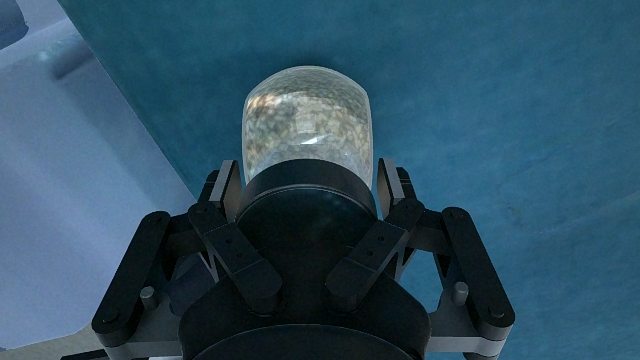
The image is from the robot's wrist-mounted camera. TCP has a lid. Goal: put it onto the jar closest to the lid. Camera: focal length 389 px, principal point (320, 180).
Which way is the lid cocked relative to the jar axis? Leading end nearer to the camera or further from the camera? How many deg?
0°
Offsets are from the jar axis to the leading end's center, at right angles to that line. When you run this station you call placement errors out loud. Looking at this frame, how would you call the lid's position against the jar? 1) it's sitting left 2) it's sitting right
1
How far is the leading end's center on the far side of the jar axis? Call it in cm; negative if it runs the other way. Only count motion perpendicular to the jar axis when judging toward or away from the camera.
-0.26
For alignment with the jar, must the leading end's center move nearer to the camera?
No
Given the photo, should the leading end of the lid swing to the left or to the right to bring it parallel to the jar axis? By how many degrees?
1° left
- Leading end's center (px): (307, 215)
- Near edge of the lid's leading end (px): (307, 157)
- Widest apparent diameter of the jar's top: 121 px
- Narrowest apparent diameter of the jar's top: 92 px
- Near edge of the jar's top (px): (309, 156)
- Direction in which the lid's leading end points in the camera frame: [-0.01, -0.59, 0.81]
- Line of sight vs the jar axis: 40°
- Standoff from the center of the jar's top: 0.84 cm
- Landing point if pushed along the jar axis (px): (307, 204)
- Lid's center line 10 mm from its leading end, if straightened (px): (307, 229)
